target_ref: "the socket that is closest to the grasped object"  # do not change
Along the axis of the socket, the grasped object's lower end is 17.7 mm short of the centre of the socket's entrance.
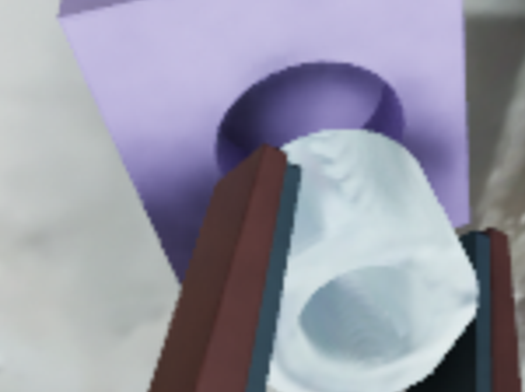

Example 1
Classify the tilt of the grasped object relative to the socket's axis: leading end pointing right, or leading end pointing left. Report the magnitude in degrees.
0°
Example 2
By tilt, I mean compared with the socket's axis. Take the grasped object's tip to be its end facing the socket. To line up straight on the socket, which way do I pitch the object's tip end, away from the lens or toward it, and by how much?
Toward the lens, 10°
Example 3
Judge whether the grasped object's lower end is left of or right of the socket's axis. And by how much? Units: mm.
right, 0.1 mm
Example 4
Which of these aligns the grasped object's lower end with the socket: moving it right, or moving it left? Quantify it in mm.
left, 0.1 mm
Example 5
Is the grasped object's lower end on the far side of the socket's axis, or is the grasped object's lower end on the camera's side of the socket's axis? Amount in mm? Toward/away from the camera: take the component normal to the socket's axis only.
far side, 3.7 mm
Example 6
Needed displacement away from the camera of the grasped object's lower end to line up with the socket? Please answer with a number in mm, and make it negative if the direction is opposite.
-3.7
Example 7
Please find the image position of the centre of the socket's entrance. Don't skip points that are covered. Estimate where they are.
(312, 140)
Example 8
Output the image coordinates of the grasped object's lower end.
(334, 213)
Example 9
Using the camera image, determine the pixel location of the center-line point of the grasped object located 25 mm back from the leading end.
(362, 309)
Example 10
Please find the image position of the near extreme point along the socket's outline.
(291, 66)
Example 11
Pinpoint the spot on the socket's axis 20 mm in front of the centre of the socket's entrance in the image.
(333, 209)
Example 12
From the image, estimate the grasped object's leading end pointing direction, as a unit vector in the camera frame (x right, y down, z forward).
[-0.23, -0.41, 0.88]
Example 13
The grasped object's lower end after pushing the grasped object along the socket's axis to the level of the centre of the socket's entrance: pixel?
(316, 152)
